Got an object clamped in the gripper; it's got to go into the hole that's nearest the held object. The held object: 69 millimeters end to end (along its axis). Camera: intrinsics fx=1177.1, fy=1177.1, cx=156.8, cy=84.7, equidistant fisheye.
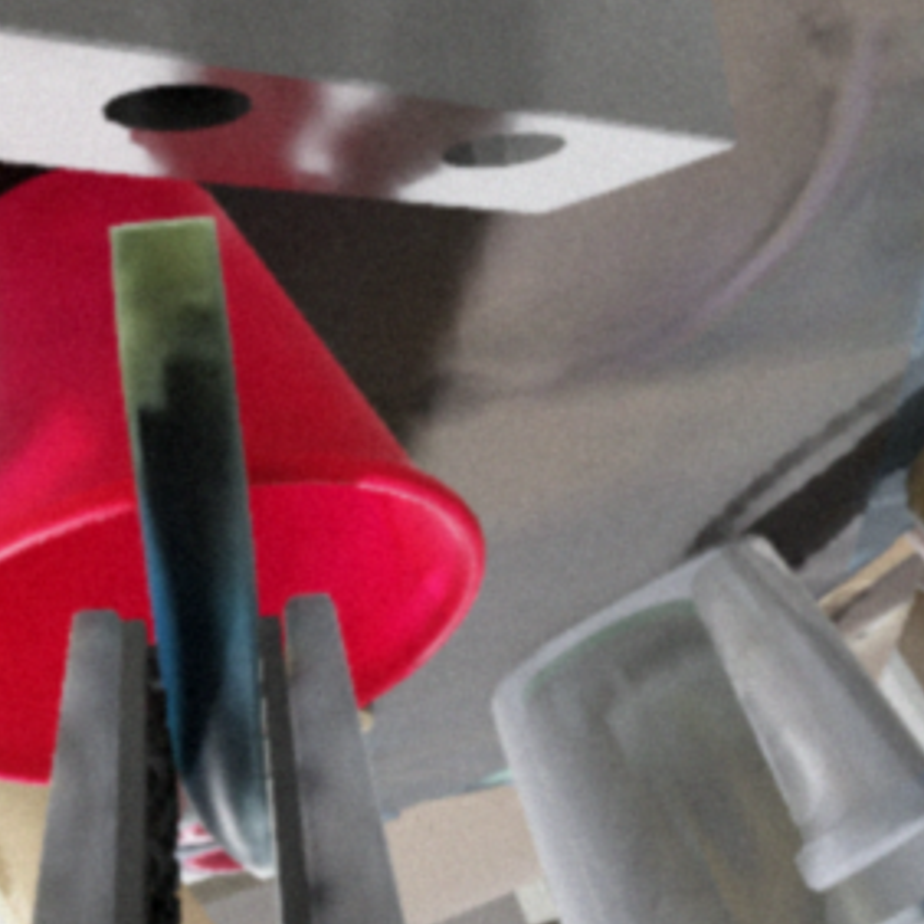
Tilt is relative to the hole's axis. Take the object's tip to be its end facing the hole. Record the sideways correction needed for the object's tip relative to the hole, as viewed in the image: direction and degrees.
Right, 4.7°
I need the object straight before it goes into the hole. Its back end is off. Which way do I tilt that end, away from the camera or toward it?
Toward the camera.
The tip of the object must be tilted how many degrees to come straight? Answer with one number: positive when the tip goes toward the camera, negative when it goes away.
-17.3°
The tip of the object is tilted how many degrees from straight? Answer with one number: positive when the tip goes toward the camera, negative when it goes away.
+17.3°
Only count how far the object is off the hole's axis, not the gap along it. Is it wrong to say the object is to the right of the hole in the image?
Yes
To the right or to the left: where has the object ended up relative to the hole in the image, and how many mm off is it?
To the left, 1.5 mm
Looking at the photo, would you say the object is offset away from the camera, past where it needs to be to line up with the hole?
Yes
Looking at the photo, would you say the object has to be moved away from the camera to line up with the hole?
No
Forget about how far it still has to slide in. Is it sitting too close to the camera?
No
